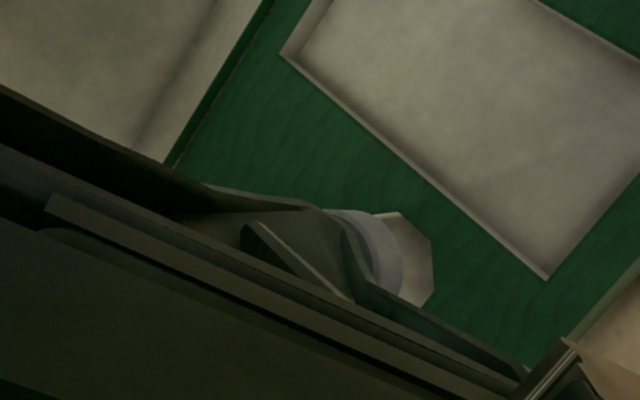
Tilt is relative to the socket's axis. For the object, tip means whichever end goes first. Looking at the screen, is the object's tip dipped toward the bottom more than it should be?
No

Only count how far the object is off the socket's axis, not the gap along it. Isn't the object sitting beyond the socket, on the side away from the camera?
No

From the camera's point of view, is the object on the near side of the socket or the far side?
The near side.

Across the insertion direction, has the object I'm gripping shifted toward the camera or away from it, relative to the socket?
It has shifted toward the camera.
